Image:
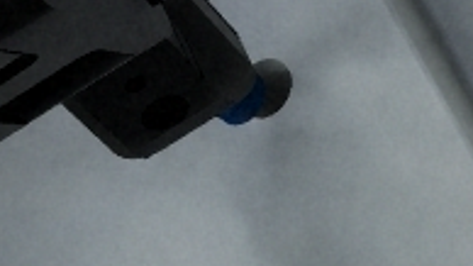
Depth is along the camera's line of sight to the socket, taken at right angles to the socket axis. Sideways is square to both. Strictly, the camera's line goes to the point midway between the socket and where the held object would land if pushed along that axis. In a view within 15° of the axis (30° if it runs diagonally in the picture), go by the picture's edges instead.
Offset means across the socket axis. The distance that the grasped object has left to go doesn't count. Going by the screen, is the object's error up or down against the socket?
The error is down on the screen.

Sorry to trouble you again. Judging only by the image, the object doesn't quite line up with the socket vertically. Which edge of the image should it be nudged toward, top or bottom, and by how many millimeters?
Top, 2.9 mm

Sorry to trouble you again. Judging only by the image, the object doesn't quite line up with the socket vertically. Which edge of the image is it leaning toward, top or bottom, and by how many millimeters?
Bottom, 2.9 mm

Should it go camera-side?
No.

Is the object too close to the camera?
Yes.

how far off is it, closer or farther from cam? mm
closer, 3.0 mm
